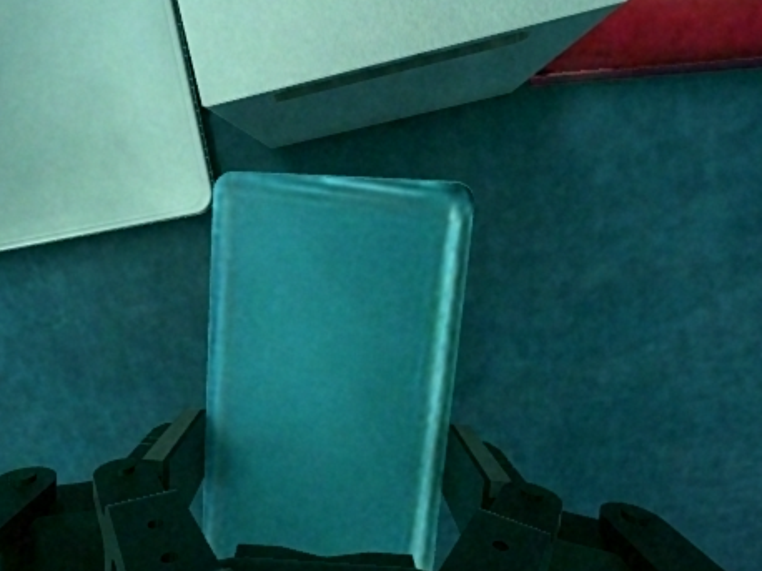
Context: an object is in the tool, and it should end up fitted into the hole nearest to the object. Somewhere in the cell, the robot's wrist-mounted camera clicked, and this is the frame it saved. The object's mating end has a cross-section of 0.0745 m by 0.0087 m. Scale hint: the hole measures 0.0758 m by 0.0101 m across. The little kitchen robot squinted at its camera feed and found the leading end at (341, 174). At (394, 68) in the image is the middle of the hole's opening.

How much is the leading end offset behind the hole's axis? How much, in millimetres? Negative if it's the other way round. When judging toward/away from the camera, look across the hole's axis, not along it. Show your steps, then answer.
Leading end at (341, 174), hole at (394, 68)
Gap along the axis ≈ 26.9 mm
Pushed straight in, it lands at (321, 74)
Its miss has a component of 12.5 px toward the viewer
Scale that way ≈ 1.01 px/mm
Offset = 12.5 / 1.01 = 12.4 mm
Answer: -12.4
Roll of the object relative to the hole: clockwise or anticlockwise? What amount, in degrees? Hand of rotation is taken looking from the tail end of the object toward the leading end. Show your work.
Across its leading end, its midline runs from (221, 171) to (461, 177)
Matched to the hole, that would run from (224, 172) to (463, 177)
So it's rolled about 5° clockwise
Answer: clockwise, 5°
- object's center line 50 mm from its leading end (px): (335, 347)
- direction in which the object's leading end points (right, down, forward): [0.03, -0.99, -0.17]
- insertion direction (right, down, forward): [-0.20, -0.97, -0.15]
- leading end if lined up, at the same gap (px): (410, 162)
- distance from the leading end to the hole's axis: 23.6 mm
